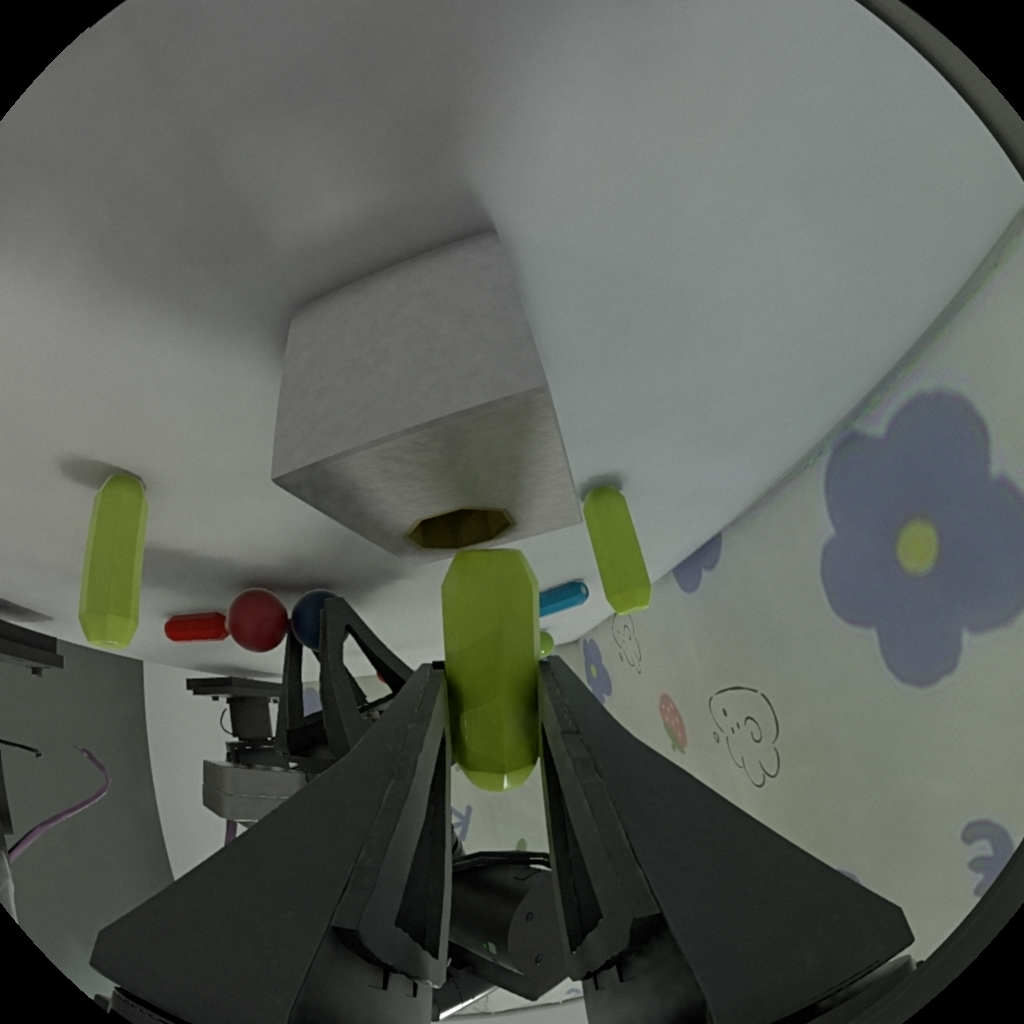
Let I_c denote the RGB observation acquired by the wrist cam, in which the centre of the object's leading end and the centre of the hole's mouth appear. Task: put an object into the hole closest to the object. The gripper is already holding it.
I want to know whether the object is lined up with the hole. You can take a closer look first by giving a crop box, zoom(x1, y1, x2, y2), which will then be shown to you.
zoom(150, 320, 690, 860)
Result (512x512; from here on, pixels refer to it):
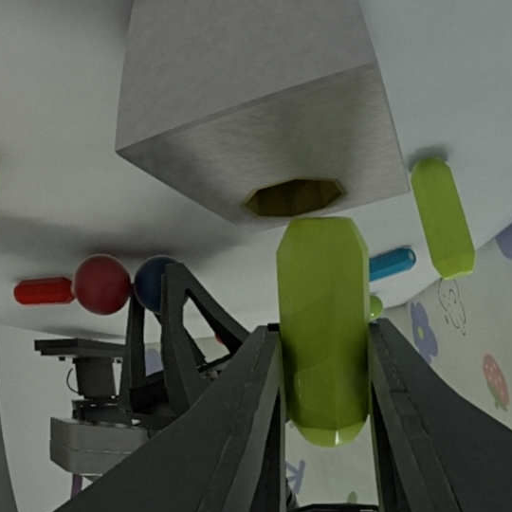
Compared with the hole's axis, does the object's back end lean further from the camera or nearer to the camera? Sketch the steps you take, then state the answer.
If it were straight, the object would be seen about 72° from end-on
It's seen about 93° from end-on
Its back end leans 93 - 72 = 21° further from the camera, so its leading end points nearer to the camera
Answer: further
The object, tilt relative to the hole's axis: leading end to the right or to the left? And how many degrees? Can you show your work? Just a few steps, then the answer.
Leading end at (321, 218)
50 mm back along its center line: (330, 426)
If it were straight, that would be at (368, 454)
The difference has a component of 32.2 px to the left
At about 4.65 px/mm, that's 32.2 / 4.65 = 6.9 mm
Its back end leans asin(6.9 / 50) = 8° that way, so its leading end points to the right
Answer: right, 8°
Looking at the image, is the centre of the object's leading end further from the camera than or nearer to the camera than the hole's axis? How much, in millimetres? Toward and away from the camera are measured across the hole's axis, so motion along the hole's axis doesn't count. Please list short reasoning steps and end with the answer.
Leading end at (321, 218), hole at (293, 199)
Gap along the axis ≈ 5.1 mm
Pushed straight in, it lands at (317, 196)
Its miss has a component of 0.5 px further from the camera
Scale that way ≈ 1.7 px/mm
Offset = 0.5 / 1.7 = 0.3 mm
Answer: further, 0.3 mm
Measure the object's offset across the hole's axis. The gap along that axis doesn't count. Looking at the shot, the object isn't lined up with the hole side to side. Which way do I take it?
Left
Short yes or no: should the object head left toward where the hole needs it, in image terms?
Yes
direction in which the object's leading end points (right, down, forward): [-0.03, -1.00, 0.03]
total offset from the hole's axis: 5.2 mm
